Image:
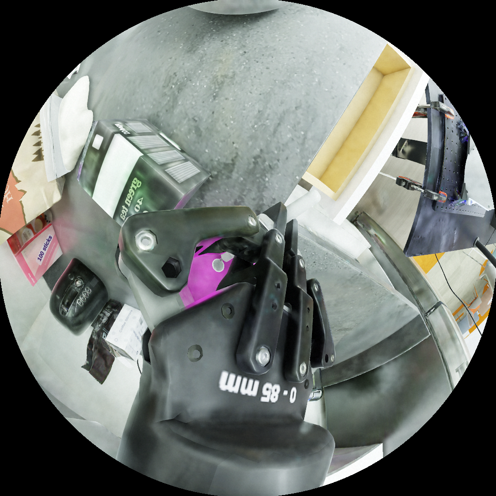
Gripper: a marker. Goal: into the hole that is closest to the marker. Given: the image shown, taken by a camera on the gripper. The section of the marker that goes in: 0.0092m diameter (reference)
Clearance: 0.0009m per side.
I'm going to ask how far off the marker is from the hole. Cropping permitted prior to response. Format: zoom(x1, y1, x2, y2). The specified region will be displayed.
zoom(160, 200, 260, 300)
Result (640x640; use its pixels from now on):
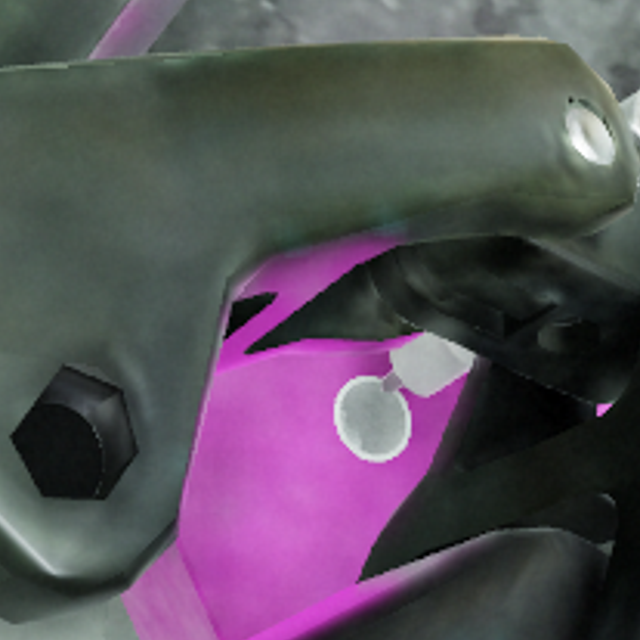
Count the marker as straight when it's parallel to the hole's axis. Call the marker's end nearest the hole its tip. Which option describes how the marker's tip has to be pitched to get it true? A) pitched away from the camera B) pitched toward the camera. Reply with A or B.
A
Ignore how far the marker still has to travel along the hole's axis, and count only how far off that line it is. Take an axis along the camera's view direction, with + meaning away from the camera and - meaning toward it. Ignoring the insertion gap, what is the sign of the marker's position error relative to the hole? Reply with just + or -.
+
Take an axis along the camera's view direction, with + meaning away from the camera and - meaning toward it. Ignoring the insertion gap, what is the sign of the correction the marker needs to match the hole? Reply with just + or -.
-
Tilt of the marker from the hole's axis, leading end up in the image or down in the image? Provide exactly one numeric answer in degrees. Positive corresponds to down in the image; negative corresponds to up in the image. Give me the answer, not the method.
6
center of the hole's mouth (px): (373, 418)
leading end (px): (383, 388)
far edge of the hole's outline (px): (401, 403)
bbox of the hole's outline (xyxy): [339, 381, 406, 455]
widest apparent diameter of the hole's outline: 76 px
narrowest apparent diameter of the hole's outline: 64 px
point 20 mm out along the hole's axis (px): (446, 383)
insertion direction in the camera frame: [-0.62, 0.31, 0.73]
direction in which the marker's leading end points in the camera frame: [-0.73, 0.48, 0.48]
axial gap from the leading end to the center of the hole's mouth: 2 mm
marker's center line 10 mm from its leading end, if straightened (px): (418, 370)
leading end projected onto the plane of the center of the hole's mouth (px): (376, 392)
